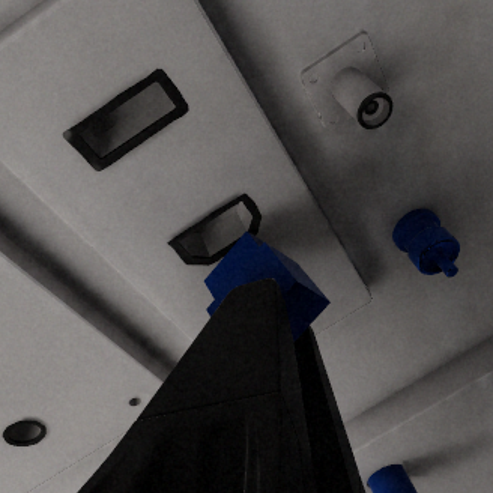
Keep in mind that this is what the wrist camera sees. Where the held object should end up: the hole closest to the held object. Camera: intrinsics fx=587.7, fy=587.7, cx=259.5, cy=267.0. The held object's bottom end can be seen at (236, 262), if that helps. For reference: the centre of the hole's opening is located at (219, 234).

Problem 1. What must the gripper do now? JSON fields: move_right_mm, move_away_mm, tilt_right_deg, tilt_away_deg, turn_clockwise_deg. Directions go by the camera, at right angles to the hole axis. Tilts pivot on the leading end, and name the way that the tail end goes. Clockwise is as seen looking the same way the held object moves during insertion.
{"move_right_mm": -0.9, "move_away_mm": -5.5, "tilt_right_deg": -7, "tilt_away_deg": 1, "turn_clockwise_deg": 0}
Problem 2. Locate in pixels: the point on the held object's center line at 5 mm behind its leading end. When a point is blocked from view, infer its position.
(244, 274)
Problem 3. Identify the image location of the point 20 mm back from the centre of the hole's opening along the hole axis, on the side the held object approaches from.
(242, 286)
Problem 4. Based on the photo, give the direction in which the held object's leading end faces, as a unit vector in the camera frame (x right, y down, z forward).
[-0.41, -0.55, 0.73]
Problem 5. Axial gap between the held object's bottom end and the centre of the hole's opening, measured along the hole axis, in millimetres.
6 mm
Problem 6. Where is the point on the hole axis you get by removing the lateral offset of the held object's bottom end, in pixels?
(226, 248)
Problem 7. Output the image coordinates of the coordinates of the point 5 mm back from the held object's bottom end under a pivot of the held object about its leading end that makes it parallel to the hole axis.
(241, 275)
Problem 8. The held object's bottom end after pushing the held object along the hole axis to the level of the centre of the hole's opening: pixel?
(229, 248)
